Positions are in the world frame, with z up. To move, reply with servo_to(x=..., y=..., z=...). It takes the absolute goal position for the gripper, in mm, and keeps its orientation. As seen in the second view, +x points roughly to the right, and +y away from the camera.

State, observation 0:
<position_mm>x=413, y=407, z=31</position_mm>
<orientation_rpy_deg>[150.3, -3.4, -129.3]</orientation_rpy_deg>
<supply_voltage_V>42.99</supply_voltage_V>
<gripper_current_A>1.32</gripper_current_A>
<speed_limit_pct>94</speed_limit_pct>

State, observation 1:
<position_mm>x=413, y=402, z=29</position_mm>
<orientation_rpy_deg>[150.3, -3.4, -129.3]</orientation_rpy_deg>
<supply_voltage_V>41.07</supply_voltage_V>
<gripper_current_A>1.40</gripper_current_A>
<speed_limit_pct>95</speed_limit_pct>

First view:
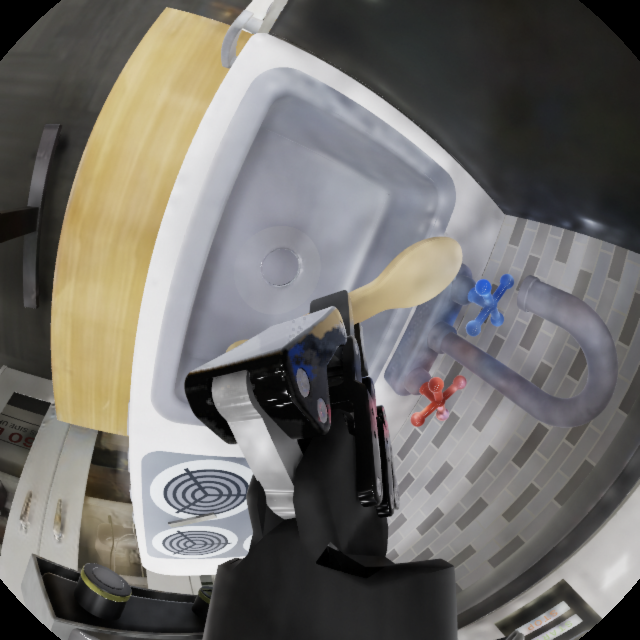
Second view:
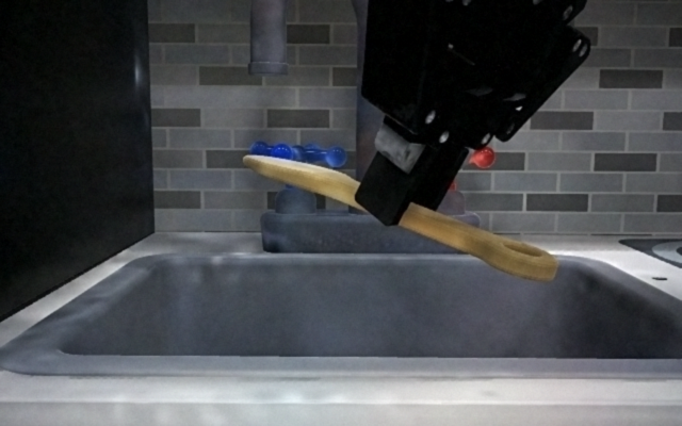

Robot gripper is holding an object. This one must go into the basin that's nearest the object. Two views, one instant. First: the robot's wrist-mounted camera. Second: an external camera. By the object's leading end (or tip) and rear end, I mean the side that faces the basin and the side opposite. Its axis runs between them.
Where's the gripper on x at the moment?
413
